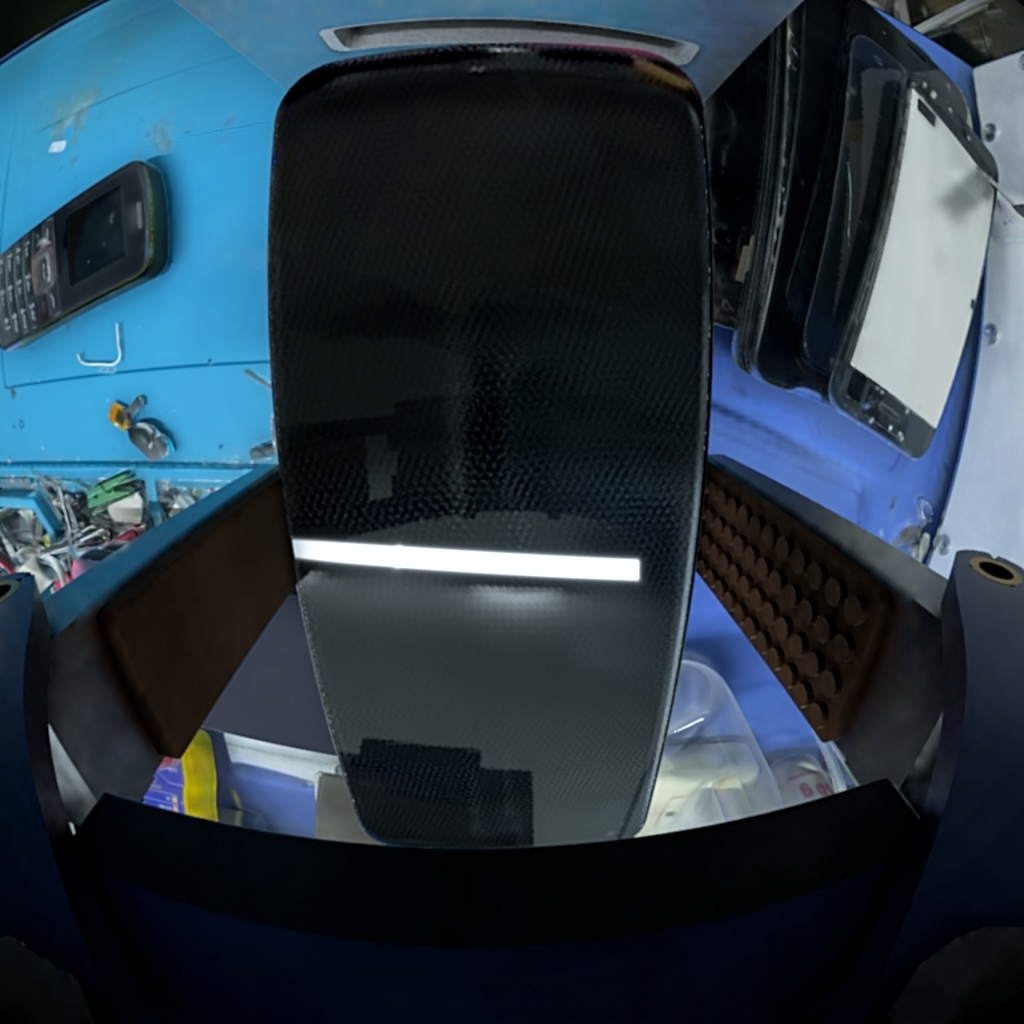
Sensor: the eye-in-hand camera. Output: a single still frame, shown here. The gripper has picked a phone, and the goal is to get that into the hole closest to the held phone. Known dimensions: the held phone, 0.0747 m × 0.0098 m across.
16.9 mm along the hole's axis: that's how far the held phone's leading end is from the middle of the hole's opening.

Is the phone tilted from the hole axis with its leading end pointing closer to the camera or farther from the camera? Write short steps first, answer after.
If it were straight, the phone would be seen about 60° from end-on
It's seen about 55° from end-on
Its back end leans 60 - 55 = 5° closer to the camera, so its leading end points farther from the camera
Answer: farther
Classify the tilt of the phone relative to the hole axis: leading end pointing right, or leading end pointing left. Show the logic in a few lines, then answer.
Leading end at [488, 52]
50 mm back along its center line: [489, 308]
If it were straight, that would be at [467, 309]
The difference has a component of 21.6 px right
At about 5.98 px/mm, that's 21.6 / 5.98 = 3.6 mm
Its back end leans asin(3.6 / 50) = 4° that way, so its leading end points left
Answer: left
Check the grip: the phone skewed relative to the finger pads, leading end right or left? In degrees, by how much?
0°
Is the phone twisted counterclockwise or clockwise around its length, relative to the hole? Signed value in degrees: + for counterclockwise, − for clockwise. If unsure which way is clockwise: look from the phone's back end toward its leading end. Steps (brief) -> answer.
Across its leading end, its midline runs from [320, 72] to [661, 62]
Matched to the hole, that would run from [320, 73] to [662, 61]
So it's rolled about 1° clockwise
Answer: -1
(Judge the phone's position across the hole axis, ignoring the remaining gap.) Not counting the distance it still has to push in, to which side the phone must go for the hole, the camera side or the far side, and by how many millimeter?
To the far side, 17.6 mm.
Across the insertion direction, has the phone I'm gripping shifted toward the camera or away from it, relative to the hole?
It has shifted toward the camera.
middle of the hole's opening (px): [507, 31]
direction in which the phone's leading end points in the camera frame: [-0.01, -0.96, -0.29]
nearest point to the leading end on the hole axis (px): [501, 91]
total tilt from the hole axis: 6°
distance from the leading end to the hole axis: 17.9 mm
